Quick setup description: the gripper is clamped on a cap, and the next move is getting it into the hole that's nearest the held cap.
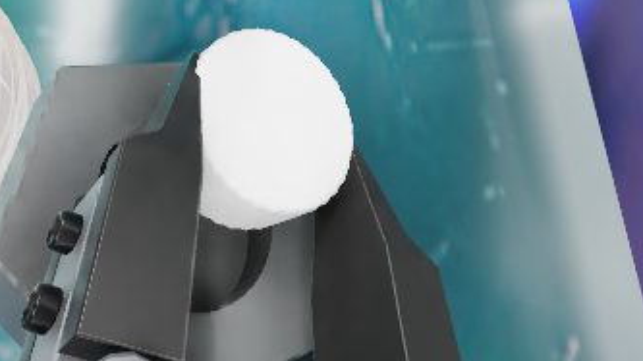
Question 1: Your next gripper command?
Tilt the cap's tail end 4 deg toward the top of the picture and 7 deg to the far side, pivoting on its leading end. Move the cap 5.3 mm toward the bottom of the picture and 13.1 mm to the near side. Then push it straight in.
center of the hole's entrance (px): (191, 205)
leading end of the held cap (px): (240, 137)
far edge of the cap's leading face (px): (294, 100)
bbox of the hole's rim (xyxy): [96, 115, 271, 312]
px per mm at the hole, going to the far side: 4.3
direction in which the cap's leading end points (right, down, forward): [-0.55, 0.42, 0.72]
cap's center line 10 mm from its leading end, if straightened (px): (267, 116)
